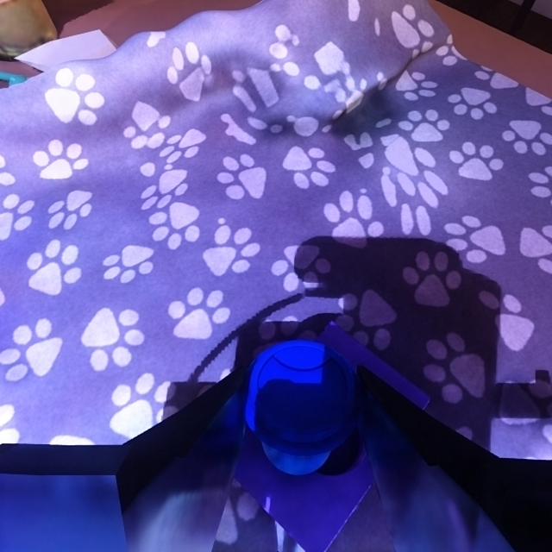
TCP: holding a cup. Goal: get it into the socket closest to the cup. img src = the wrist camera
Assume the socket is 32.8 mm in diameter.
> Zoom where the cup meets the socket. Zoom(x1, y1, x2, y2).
zoom(180, 292, 440, 552)
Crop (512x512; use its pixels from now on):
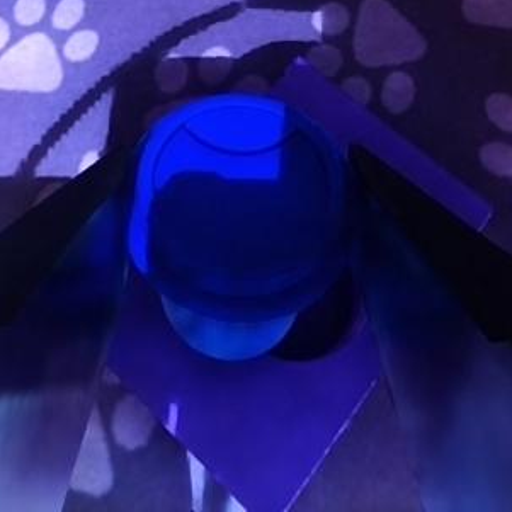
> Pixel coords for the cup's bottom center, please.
[229, 289]
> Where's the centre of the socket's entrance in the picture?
[295, 272]
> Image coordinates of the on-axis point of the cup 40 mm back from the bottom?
[238, 193]
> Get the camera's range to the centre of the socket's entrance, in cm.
17.5 cm
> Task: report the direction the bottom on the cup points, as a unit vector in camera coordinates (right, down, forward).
[0.00, 0.68, 0.73]
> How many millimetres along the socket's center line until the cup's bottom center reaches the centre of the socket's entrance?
Can't tell exactly from nearly end-on: probably 0 to 18 mm. A look from the side would settle it.
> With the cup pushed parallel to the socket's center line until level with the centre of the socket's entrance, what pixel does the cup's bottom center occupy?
[229, 291]
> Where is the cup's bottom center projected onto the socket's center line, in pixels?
[297, 268]
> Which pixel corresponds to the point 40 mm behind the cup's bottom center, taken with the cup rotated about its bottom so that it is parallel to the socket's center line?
[235, 261]
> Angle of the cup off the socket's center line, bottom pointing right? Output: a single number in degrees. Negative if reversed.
-1
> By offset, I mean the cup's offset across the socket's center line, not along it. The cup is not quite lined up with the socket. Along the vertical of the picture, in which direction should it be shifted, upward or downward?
Upward
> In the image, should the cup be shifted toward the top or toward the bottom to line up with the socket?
Toward the top
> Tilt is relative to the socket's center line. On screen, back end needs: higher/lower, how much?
Lower, 15°
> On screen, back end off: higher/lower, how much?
Higher, 15°
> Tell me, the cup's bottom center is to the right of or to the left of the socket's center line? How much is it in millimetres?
left, 13.6 mm
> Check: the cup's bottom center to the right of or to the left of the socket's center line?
left
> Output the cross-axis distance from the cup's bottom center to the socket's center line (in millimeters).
14.1 mm
